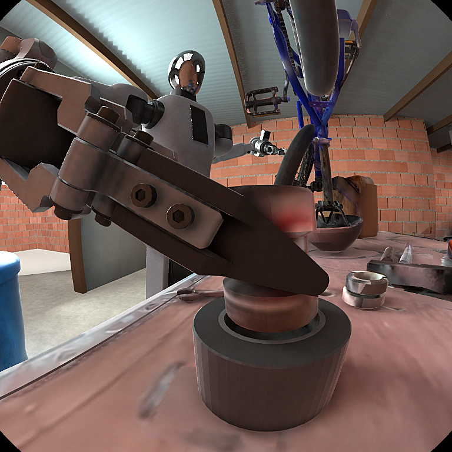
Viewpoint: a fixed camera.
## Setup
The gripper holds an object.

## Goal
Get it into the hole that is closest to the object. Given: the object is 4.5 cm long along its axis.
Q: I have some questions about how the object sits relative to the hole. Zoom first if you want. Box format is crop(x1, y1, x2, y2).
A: crop(150, 150, 380, 380)
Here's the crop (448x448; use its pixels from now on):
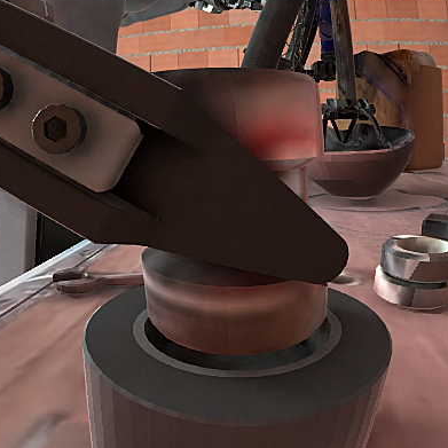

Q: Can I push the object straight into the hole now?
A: Yes. It's lined up and straight, so push it straight in.
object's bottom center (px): (237, 313)
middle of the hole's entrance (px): (238, 324)
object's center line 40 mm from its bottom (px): (241, 105)
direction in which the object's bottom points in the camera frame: [0.02, 1.00, 0.06]
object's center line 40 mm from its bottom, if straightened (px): (243, 105)
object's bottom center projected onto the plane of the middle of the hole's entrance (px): (237, 323)
